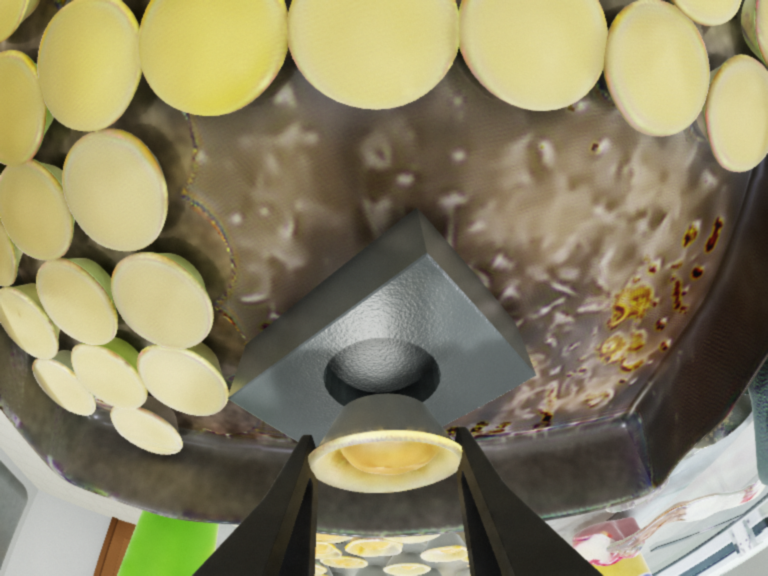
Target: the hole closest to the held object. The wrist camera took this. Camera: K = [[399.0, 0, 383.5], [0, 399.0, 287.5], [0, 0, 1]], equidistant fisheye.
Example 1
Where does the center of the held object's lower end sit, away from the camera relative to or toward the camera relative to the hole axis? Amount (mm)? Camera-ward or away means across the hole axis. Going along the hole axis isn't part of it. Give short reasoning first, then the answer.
Leading end at [384, 414], hole at [382, 381]
Gap along the axis ≈ 17.0 mm
Pushed straight in, it lands at [383, 380]
Its miss has a component of 0.5 px toward the camera
Scale that way ≈ 1.67 px/mm
Offset = 0.5 / 1.67 = 0.3 mm
So: Toward, 0.3 mm
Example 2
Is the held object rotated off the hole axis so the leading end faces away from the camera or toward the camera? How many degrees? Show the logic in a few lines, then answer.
Leading end at [384, 414]
20 mm back along its center line: [386, 464]
If it were straight, that would be at [385, 460]
The difference has a component of 4.6 px away from the camera
At about 1.45 px/mm, that's 4.6 / 1.45 = 3.2 mm
Its back end leans asin(3.2 / 20) = 9° that way, so its leading end points toward the camera
So: Toward, 9°
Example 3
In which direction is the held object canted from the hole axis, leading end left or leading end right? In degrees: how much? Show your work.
Leading end at [384, 414]
20 mm back along its center line: [386, 464]
If it were straight, that would be at [385, 460]
The difference has a component of 1.0 px right
At about 2.95 px/mm, that's 1.0 / 2.95 = 0.3 mm
Its back end leans asin(0.3 / 20) = 1° that way, so its leading end points left
So: Left, 1°
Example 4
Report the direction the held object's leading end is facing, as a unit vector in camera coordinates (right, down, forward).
[-0.03, -0.69, 0.72]
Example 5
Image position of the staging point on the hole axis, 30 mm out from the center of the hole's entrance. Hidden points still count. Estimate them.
[383, 443]
